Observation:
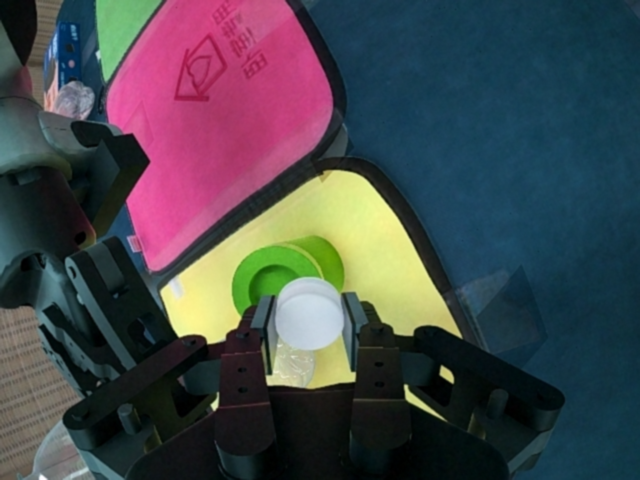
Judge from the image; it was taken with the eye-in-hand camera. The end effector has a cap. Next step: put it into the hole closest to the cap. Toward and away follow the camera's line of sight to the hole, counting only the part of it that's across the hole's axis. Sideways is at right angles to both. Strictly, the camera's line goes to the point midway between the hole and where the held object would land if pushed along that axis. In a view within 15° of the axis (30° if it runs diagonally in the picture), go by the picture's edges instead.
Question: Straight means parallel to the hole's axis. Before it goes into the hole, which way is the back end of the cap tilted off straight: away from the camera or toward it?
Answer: The back end is tilted 12° away from the camera.

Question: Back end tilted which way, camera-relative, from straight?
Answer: Away from the camera.

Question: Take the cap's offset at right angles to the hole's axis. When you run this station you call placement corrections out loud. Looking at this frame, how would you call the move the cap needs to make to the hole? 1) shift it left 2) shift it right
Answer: 1

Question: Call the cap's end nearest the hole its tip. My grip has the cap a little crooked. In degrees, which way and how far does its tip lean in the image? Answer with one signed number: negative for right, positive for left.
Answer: 10°

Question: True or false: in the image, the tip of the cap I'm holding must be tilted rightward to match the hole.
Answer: True

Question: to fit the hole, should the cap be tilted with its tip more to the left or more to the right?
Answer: right

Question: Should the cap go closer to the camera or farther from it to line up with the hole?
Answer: Farther

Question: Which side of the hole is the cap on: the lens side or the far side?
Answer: the lens side

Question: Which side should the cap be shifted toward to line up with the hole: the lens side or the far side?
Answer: the far side
